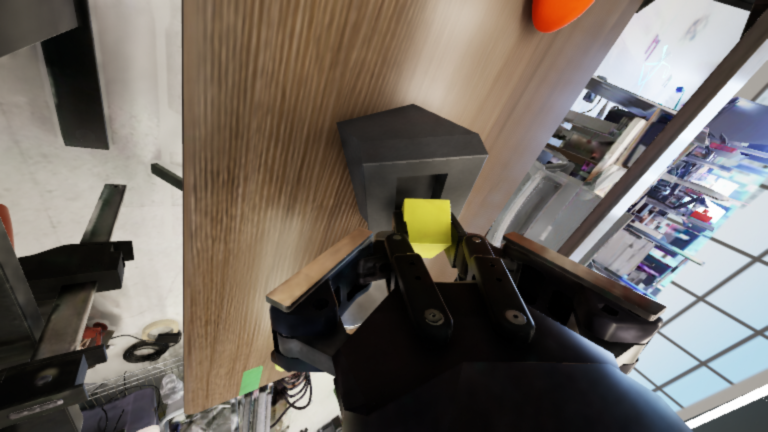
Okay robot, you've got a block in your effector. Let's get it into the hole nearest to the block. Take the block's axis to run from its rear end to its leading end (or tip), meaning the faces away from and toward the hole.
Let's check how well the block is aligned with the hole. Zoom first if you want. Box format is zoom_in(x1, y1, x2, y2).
zoom_in(360, 130, 510, 280)
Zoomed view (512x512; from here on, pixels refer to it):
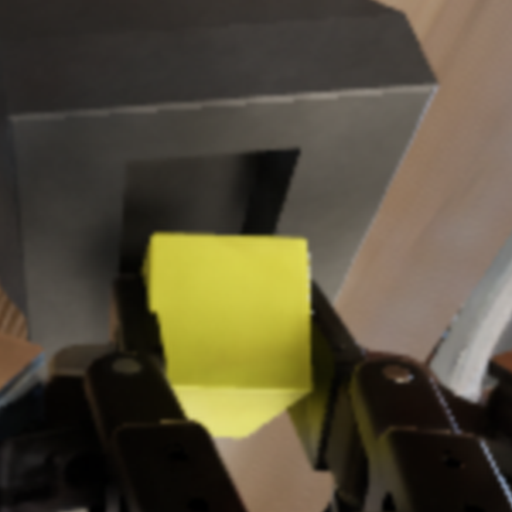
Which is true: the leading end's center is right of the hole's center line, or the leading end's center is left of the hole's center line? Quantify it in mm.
0 mm
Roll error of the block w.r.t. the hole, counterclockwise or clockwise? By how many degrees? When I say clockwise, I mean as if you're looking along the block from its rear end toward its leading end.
0°
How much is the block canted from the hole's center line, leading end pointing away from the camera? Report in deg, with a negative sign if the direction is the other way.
-13
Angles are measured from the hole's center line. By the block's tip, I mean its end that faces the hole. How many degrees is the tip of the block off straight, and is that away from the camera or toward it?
13°, toward the camera
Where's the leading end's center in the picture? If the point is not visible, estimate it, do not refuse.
(204, 284)
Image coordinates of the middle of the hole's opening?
(195, 252)
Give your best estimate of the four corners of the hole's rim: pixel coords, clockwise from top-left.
(126, 161), (302, 147), (245, 320), (113, 332)
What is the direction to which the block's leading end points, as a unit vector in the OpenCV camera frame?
[0.02, -0.95, 0.31]
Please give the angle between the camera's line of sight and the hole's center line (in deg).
56°
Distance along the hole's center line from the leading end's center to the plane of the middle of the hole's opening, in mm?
10 mm
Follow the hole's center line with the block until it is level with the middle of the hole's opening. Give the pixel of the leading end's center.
(195, 247)
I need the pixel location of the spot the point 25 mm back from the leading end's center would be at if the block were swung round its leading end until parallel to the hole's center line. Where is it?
(227, 386)
